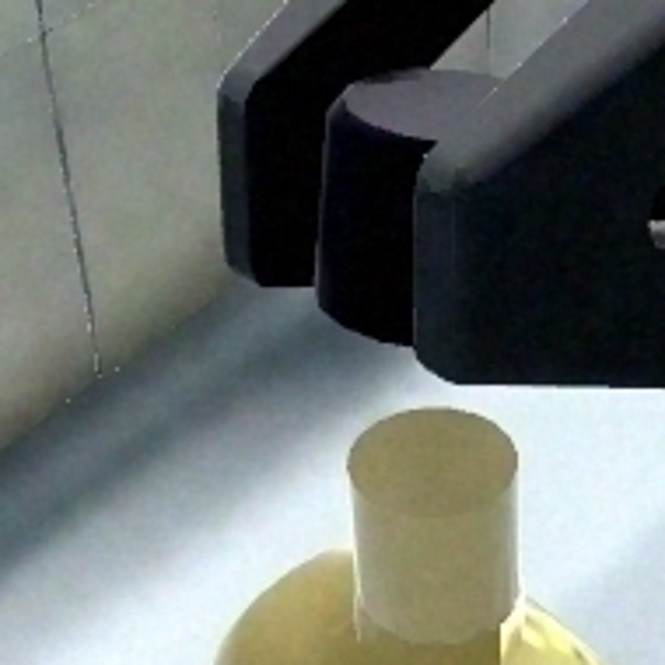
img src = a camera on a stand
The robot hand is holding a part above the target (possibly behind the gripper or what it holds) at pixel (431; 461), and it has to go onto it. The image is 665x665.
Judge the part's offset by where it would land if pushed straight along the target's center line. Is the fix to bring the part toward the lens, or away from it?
Toward the lens, 3.2 mm.
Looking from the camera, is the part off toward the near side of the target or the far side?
Far side
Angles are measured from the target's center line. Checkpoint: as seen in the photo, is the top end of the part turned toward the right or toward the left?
right
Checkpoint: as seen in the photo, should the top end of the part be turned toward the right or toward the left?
left
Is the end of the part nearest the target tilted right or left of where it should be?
left
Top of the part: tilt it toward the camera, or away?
Toward
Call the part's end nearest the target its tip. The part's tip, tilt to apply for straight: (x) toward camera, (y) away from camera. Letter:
y
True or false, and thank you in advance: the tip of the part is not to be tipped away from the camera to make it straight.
False
